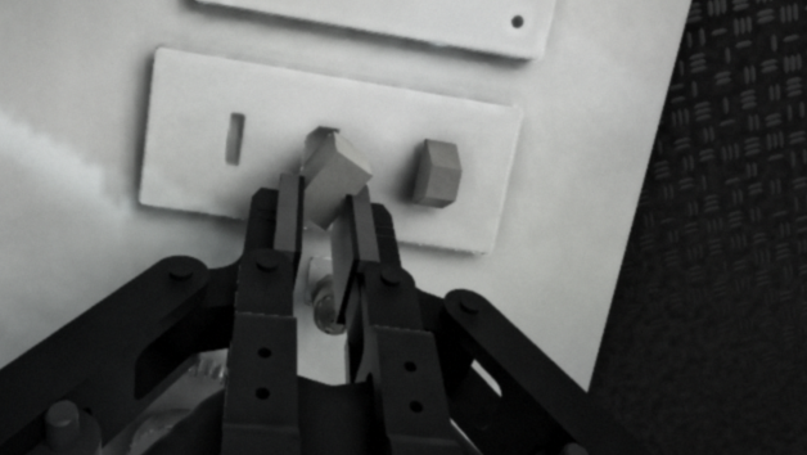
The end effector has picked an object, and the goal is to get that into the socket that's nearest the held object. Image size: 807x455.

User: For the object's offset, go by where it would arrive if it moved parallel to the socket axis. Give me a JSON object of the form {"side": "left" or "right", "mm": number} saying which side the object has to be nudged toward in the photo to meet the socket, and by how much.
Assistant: {"side": "left", "mm": 2.2}
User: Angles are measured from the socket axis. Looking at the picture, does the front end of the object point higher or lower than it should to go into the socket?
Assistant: higher
